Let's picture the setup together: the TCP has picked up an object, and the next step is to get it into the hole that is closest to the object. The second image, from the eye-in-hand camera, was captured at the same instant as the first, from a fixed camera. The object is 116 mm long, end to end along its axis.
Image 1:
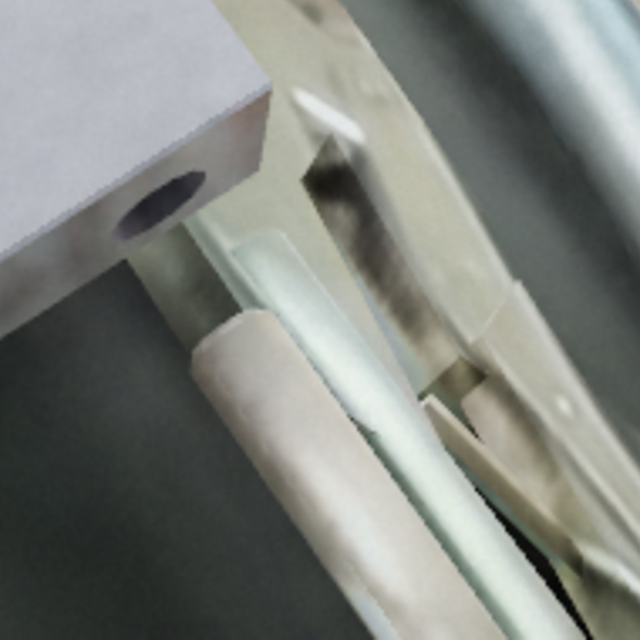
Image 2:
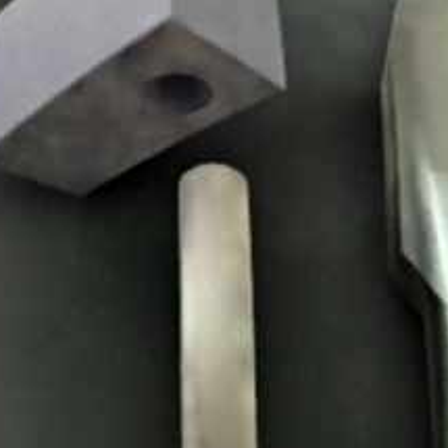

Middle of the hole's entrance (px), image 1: (158, 205)
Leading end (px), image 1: (223, 331)
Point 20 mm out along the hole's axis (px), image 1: (277, 372)
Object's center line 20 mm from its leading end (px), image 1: (342, 499)
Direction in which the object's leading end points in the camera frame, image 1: [-0.58, -0.77, 0.28]
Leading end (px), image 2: (212, 176)
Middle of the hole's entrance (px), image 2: (176, 94)
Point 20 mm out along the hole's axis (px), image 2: (178, 198)
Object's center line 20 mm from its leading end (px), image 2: (216, 289)
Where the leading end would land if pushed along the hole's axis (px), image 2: (210, 115)
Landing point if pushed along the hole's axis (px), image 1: (153, 233)
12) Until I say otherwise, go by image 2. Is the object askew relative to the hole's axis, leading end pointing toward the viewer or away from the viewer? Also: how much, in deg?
0°
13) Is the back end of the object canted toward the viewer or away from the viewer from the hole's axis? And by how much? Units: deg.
0°
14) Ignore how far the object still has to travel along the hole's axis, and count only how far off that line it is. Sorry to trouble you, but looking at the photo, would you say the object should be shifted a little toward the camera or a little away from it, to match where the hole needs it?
toward
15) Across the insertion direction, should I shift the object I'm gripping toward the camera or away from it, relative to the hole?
I should shift it toward the camera.
